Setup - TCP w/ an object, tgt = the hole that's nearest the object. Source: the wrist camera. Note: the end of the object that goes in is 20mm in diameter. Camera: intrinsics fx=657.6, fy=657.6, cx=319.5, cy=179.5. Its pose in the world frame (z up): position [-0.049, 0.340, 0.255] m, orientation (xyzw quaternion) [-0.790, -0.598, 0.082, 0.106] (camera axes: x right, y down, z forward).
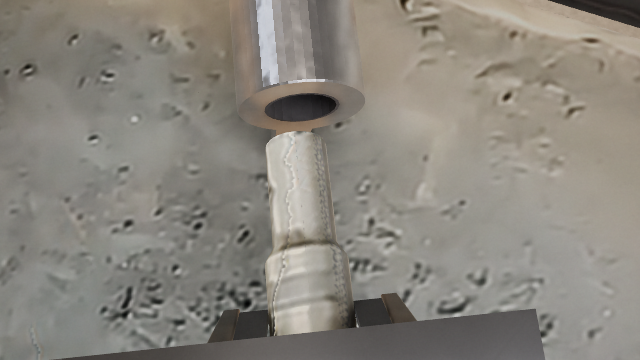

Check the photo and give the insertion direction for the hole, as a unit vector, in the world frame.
[-0.98, 0.17, 0.00]
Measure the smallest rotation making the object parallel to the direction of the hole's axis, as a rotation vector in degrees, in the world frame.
[1, 8, 0]
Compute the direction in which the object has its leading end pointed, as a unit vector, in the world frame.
[-0.98, 0.17, -0.14]
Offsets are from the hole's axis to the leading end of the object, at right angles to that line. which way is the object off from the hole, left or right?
left
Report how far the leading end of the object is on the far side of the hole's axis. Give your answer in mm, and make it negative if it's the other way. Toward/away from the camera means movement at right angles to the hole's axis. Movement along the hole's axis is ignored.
0.0
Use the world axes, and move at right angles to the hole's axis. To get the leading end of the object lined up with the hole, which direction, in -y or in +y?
+y
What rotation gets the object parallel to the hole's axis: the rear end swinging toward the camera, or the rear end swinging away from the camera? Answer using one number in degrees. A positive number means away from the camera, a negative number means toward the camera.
8
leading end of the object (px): (295, 144)
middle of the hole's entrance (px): (302, 108)
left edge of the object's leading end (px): (265, 147)
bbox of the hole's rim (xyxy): [267, 94, 336, 120]
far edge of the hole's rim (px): (303, 120)
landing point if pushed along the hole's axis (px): (292, 109)
